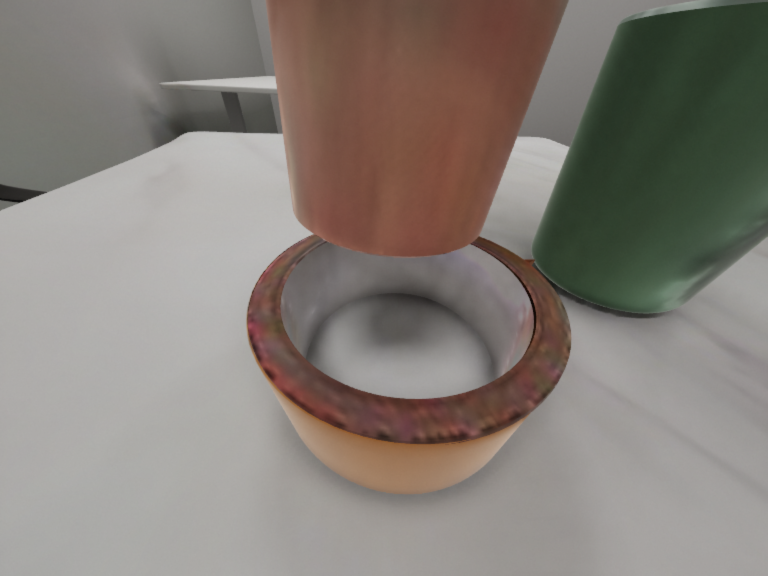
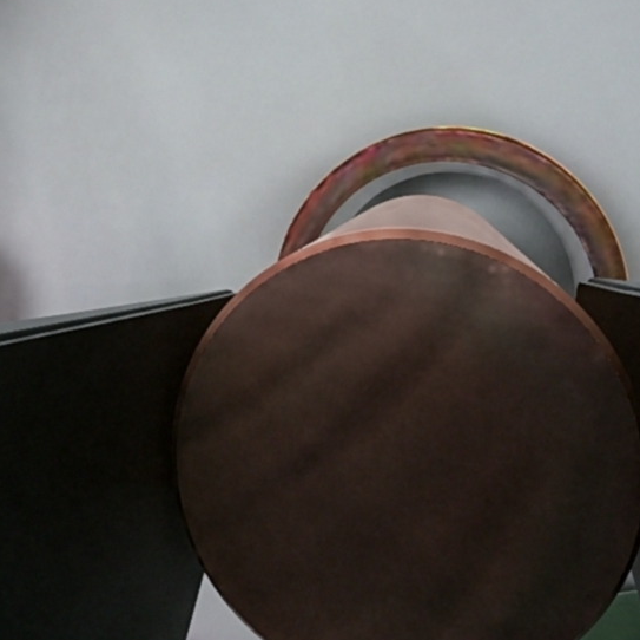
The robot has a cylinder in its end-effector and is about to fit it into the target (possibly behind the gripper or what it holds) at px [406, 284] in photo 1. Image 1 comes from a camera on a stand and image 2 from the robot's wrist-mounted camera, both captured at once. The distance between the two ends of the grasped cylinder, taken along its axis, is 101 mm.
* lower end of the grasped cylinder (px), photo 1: [388, 209]
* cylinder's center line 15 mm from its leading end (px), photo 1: [397, 137]
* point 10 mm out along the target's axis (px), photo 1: [409, 258]
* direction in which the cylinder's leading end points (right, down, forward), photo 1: [-0.10, 0.76, 0.64]
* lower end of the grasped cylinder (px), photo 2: [420, 289]
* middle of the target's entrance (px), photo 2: [445, 307]
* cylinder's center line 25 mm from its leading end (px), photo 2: [416, 309]
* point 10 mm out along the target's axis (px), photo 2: [444, 312]
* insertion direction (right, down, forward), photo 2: [0.15, 0.02, 0.99]
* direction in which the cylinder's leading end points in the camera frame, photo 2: [0.14, -0.05, 0.99]
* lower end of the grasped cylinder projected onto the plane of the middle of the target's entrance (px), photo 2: [424, 280]
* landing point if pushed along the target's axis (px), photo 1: [385, 295]
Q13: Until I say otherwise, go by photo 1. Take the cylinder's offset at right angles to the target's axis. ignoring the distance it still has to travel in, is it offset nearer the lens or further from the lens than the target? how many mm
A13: nearer the lens, 6.1 mm
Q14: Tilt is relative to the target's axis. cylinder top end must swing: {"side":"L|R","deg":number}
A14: {"side":"L","deg":3.7}
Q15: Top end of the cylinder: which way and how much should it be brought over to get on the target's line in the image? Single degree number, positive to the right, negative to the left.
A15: -3.7°
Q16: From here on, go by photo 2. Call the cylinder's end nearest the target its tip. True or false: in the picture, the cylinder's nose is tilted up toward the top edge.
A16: True
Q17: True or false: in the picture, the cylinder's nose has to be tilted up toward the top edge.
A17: False
